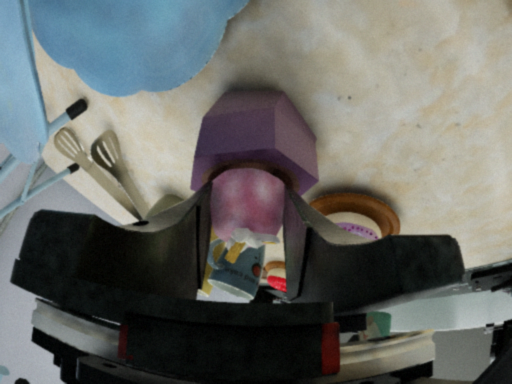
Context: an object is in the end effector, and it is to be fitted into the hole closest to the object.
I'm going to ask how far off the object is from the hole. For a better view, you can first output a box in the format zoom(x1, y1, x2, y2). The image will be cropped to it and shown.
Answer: zoom(160, 140, 330, 310)
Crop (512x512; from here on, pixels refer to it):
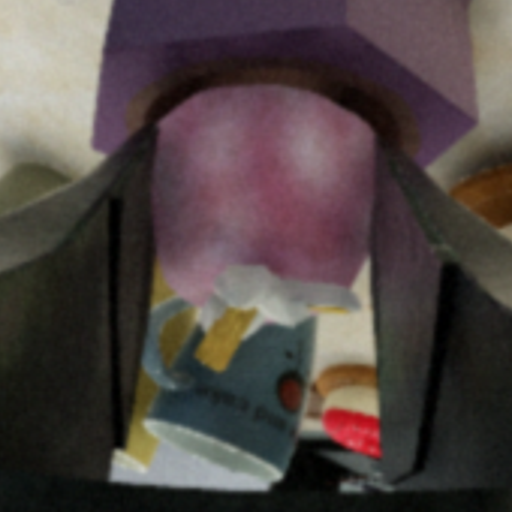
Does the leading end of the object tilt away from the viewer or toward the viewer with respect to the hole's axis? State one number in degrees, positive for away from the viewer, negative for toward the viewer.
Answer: 11.6
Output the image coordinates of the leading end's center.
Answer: x=265, y=160
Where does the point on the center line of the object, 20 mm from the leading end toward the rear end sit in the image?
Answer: x=260, y=237
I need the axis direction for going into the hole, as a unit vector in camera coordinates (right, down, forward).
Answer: [0.04, -0.91, 0.42]
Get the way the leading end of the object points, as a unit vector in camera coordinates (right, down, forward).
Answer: [0.04, -0.80, 0.60]
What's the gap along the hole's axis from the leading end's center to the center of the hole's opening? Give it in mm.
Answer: 5.9 mm
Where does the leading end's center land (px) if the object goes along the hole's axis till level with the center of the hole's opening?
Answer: x=267, y=137
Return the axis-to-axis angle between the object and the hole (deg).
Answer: 11.6°
